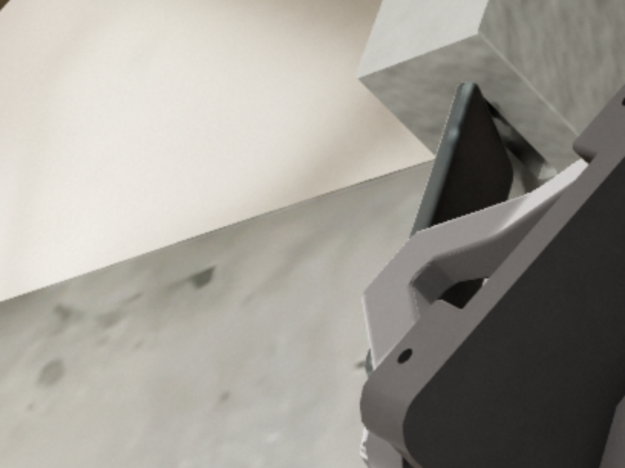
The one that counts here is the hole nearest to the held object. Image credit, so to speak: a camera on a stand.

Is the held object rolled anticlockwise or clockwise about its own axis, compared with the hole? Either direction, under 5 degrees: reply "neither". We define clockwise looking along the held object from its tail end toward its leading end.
Clockwise

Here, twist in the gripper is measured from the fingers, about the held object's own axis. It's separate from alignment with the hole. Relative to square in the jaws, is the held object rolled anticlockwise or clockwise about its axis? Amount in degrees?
20 degrees clockwise

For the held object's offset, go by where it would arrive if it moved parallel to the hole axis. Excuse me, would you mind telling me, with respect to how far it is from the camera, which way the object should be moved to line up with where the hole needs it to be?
Farther from the camera

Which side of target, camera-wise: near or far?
Near.

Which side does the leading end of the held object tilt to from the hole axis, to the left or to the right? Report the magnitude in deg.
1 degree left

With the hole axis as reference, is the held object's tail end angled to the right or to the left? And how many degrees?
1 degree right

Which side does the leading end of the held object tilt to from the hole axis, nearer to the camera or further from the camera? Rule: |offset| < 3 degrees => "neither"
Further

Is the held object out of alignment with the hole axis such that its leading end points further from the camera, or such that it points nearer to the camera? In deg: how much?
5 degrees further

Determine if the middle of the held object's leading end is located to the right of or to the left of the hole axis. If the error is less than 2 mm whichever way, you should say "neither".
Left

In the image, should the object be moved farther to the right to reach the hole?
Yes

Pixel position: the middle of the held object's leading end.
(488, 123)

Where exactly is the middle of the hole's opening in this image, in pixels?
(507, 134)

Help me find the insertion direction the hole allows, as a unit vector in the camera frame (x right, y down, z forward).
[0.31, -0.77, 0.56]

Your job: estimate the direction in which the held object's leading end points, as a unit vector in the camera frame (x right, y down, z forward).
[0.29, -0.72, 0.63]

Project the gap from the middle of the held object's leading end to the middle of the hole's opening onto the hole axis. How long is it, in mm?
3 mm

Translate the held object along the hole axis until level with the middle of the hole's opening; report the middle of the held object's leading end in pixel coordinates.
(492, 111)
